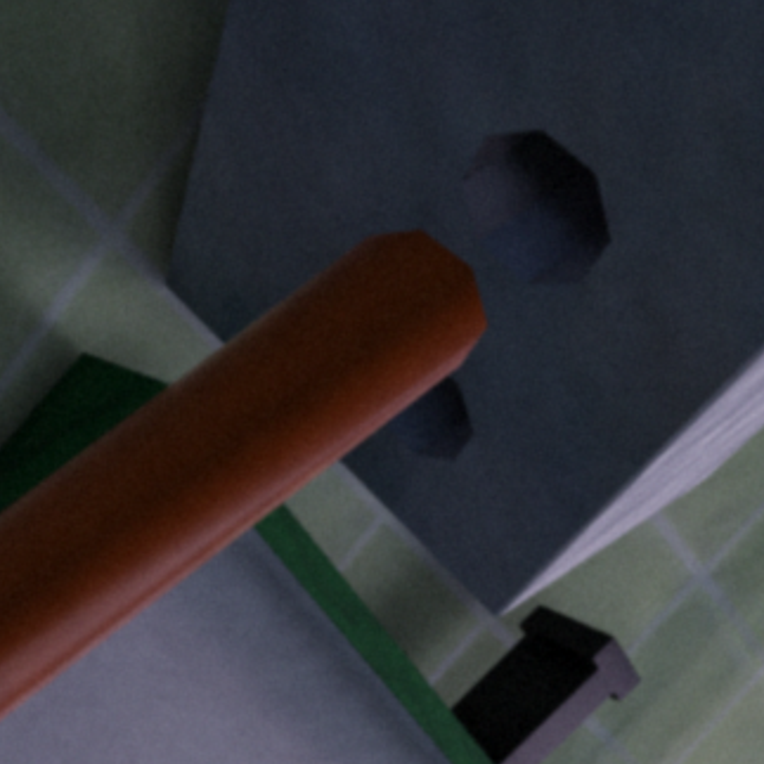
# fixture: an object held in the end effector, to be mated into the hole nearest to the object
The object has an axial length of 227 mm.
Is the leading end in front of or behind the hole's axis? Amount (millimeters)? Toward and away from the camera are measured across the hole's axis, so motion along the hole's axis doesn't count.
6.7 mm in front
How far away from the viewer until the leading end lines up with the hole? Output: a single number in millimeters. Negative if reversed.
6.7
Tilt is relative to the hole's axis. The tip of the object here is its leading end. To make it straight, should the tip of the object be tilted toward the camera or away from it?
The tip should be tilted 8° toward the camera.
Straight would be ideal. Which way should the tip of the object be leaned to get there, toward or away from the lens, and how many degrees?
Toward the lens, 8°
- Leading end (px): (416, 299)
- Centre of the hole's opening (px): (533, 210)
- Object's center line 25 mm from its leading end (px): (244, 430)
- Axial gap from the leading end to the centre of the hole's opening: 20.6 mm
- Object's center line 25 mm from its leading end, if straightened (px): (223, 430)
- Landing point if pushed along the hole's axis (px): (576, 190)
